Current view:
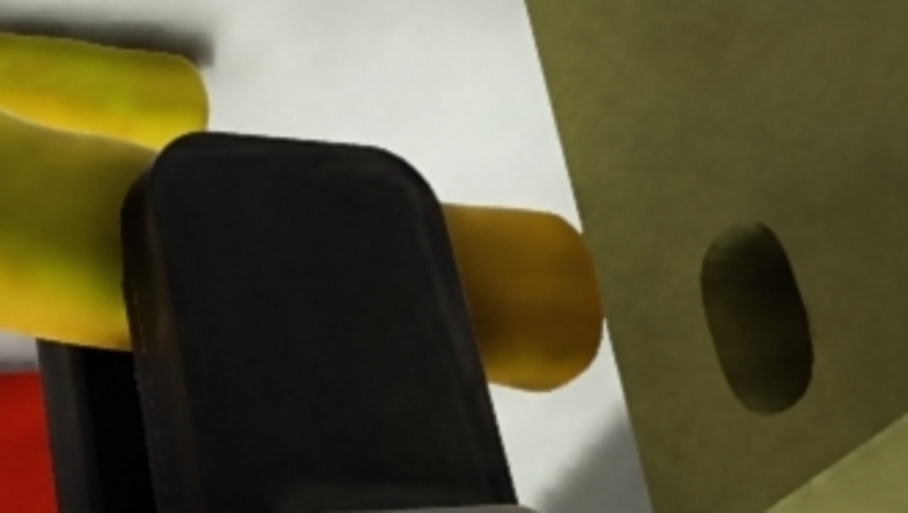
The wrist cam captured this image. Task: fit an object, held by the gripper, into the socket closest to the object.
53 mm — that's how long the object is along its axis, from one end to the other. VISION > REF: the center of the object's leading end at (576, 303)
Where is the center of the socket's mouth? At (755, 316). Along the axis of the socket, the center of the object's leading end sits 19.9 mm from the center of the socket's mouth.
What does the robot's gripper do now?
Tilt the object's rear end 3° down in the image, pivoting on its leading end. Shift the object 3 mm away from the camera. Then push it straight in.
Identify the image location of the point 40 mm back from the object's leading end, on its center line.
(89, 222)
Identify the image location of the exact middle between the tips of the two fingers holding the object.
(217, 219)
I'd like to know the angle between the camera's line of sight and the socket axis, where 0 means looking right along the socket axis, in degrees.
50°
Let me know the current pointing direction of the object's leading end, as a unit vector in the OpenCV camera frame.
[0.82, 0.25, 0.51]
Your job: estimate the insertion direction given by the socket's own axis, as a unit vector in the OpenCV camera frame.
[0.84, 0.19, 0.51]
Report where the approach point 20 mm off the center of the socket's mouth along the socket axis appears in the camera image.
(555, 298)
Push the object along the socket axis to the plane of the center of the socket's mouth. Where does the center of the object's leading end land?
(776, 320)
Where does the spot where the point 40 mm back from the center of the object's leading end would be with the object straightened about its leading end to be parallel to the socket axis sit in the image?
(78, 258)
